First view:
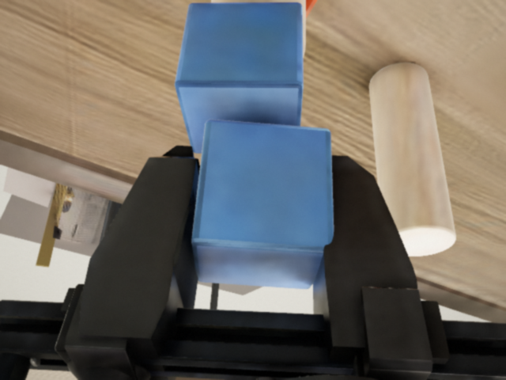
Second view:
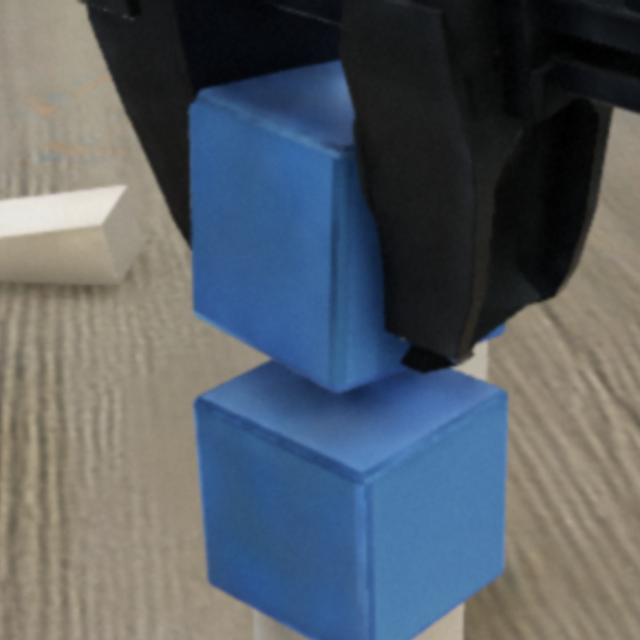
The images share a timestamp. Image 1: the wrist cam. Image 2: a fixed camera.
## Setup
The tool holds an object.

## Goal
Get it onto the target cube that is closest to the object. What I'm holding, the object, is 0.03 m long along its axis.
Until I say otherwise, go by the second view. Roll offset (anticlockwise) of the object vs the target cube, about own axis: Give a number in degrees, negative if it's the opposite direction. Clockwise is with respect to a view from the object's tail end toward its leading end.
-6

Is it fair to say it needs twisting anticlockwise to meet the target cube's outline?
Yes

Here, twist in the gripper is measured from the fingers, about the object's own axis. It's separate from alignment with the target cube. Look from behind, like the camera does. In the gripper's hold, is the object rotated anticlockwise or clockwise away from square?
It's rotated clockwise by 5 degrees.

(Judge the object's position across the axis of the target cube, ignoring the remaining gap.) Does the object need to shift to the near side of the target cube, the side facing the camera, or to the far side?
near

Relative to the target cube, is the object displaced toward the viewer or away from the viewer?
Away from the viewer

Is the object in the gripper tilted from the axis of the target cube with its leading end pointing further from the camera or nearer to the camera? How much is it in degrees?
Nearer, 2°

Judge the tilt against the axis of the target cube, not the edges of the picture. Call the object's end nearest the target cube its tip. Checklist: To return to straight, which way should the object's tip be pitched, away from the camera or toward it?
The tip should be pitched 2° away from the camera.

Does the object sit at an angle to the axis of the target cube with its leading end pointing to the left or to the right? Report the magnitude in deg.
Left, 3°

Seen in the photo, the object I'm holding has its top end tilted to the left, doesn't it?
No

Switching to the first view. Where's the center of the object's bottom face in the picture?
[263, 154]

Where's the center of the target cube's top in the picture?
[241, 123]

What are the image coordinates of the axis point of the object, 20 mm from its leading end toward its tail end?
[259, 227]

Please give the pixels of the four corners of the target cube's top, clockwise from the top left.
[172, 83], [304, 84], [298, 156], [191, 154]

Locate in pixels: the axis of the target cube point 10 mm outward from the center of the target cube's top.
[239, 156]

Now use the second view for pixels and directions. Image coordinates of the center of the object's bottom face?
[350, 326]

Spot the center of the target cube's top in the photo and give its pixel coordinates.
[352, 393]

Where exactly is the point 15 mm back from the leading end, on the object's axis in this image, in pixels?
[353, 216]

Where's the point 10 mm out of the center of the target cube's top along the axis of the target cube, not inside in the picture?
[350, 322]

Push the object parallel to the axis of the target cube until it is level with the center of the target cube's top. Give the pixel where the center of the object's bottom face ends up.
[351, 363]

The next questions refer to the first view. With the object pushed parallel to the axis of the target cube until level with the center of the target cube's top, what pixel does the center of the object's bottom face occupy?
[264, 137]
